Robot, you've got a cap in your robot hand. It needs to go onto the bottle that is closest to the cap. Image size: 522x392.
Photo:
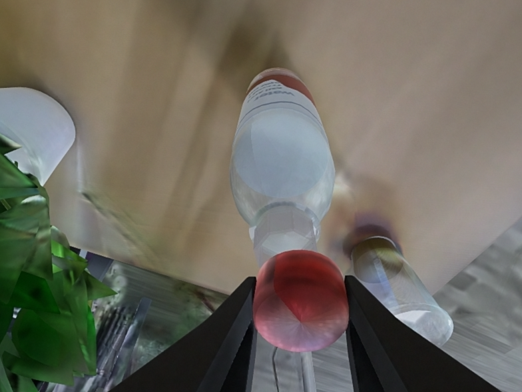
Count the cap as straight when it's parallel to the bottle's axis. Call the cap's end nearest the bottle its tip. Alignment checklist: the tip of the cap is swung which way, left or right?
right

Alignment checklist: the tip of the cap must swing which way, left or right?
left

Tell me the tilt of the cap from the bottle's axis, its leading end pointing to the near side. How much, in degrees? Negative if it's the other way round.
-5

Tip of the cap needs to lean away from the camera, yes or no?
No

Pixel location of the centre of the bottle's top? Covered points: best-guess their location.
(286, 254)

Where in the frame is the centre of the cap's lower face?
(300, 285)

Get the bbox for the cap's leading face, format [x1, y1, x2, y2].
[256, 249, 344, 316]

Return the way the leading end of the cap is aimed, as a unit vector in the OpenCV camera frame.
[0.03, -0.51, 0.86]

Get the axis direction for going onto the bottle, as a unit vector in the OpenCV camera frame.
[-0.03, -0.58, 0.81]

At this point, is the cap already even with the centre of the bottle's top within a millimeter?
no

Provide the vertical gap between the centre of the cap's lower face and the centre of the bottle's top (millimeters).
17 mm

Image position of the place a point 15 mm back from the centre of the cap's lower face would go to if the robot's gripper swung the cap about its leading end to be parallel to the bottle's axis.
(303, 319)

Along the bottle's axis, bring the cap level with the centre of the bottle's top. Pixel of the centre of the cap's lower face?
(297, 254)
